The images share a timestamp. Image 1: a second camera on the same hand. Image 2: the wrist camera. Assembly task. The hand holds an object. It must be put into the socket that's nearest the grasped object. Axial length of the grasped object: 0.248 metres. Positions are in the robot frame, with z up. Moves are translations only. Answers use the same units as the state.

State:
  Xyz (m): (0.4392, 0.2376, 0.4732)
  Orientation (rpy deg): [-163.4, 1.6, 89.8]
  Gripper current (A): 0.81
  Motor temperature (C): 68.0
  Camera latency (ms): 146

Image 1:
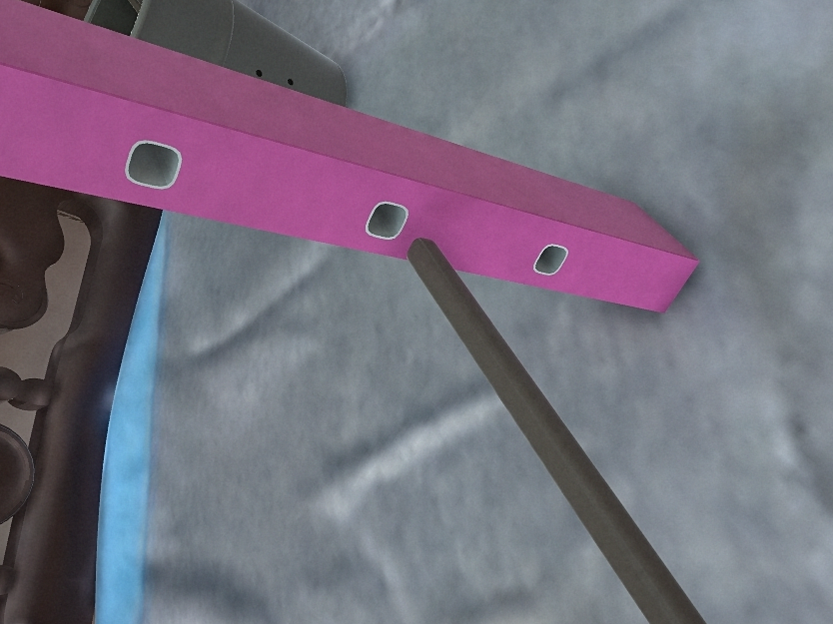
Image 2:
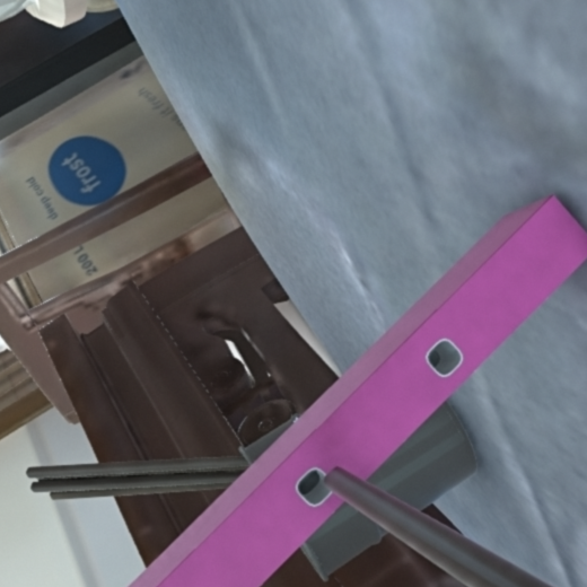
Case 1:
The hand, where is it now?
(0.4392, 0.2376, 0.4732)
